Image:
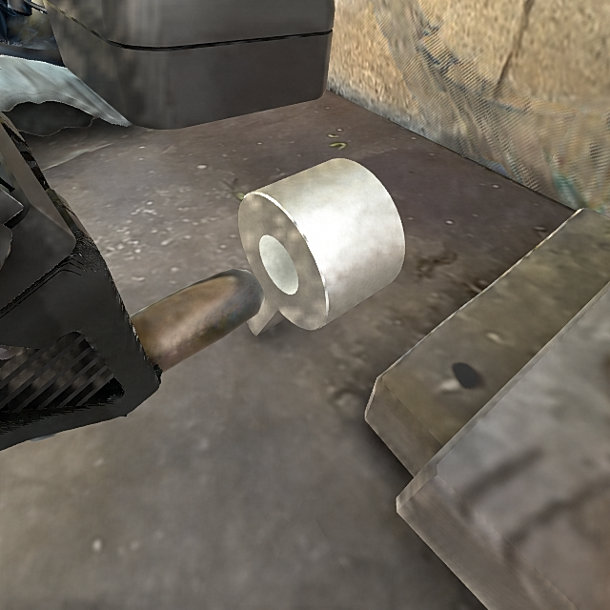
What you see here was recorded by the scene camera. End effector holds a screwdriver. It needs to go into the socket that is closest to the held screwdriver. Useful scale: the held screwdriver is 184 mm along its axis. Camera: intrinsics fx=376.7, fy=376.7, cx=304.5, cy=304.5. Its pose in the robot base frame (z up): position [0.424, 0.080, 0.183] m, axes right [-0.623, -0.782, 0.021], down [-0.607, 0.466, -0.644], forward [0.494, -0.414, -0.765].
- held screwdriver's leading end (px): [256, 285]
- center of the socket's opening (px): [278, 266]
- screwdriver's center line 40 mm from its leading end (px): [162, 336]
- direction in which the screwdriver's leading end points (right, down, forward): [0.78, -0.47, 0.41]
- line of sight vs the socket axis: 66 deg
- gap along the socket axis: 9.7 mm
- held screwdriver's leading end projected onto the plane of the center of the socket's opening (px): [276, 274]
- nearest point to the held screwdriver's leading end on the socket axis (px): [257, 276]
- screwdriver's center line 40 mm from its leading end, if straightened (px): [161, 335]
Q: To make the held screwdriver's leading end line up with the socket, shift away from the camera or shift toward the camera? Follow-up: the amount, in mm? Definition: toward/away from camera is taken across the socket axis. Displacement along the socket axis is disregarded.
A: toward, 6.1 mm
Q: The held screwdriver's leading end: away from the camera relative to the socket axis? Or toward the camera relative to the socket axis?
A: away
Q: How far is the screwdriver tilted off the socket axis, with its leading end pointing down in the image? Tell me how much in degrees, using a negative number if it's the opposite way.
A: 0
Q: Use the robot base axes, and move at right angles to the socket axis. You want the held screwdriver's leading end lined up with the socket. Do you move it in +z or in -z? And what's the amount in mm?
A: +z, 6.4 mm
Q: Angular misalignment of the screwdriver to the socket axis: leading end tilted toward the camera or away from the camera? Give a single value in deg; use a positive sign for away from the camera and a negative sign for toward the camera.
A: 0
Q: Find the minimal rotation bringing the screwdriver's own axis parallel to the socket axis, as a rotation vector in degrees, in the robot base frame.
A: [0, 0, 0]
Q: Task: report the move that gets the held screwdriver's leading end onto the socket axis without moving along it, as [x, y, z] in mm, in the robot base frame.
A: [-1.9, 0.0, 6.4]
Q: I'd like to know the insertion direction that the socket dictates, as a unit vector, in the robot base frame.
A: [0.00, -1.00, 0.00]
